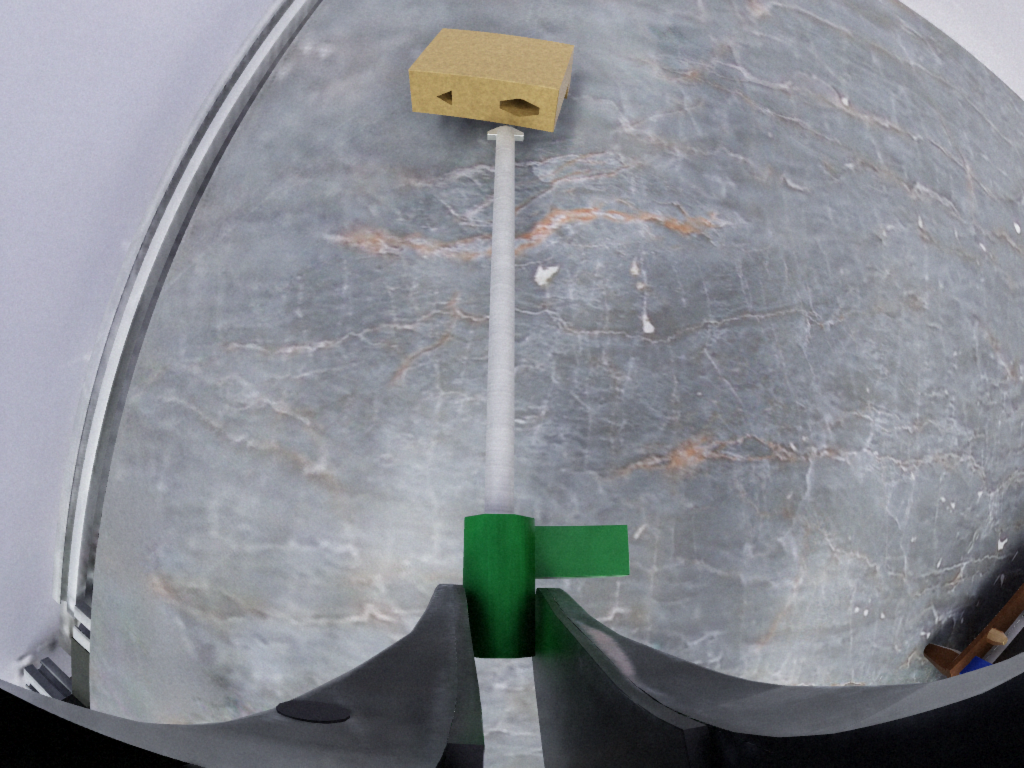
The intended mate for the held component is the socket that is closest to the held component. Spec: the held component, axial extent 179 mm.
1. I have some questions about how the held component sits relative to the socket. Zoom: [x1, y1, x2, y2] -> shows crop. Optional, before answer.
[410, 40, 570, 200]
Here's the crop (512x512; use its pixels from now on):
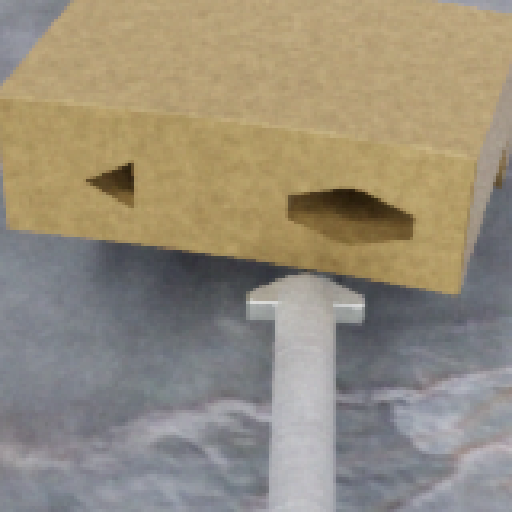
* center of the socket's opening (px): [349, 216]
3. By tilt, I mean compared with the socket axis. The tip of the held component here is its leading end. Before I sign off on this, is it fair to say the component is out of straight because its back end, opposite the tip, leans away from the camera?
No
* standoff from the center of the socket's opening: 3 mm
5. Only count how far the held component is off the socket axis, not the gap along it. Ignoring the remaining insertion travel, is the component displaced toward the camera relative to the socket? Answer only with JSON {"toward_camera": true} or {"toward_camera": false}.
{"toward_camera": false}
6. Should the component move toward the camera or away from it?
toward
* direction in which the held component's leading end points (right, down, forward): [0.00, -0.90, 0.44]
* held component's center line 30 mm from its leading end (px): [302, 434]
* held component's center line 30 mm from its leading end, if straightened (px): [243, 431]
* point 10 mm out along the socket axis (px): [331, 260]
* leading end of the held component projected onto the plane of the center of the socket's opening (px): [311, 270]
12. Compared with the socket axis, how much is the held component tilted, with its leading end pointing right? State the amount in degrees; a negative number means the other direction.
-11.9
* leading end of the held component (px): [305, 283]
